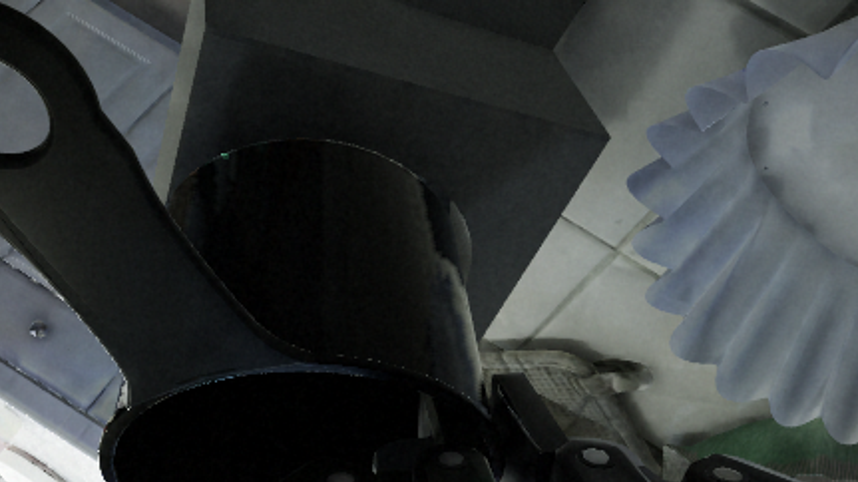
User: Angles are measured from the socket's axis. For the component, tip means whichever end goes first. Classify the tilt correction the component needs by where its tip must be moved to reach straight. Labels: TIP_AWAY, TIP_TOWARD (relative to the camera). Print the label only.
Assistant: TIP_AWAY
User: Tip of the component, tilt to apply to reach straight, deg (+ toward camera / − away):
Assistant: -6°
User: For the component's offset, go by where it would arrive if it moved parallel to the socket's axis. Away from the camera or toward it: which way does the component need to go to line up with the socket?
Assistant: away
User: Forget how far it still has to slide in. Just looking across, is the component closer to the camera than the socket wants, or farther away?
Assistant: closer
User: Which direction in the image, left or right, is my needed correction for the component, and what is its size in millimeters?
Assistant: Right, 7.6 mm
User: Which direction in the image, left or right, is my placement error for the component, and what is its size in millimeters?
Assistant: Left, 7.6 mm
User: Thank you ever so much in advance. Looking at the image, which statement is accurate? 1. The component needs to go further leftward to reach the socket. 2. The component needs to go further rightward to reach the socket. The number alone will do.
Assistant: 2
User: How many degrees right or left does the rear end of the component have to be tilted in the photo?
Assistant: 7° right.
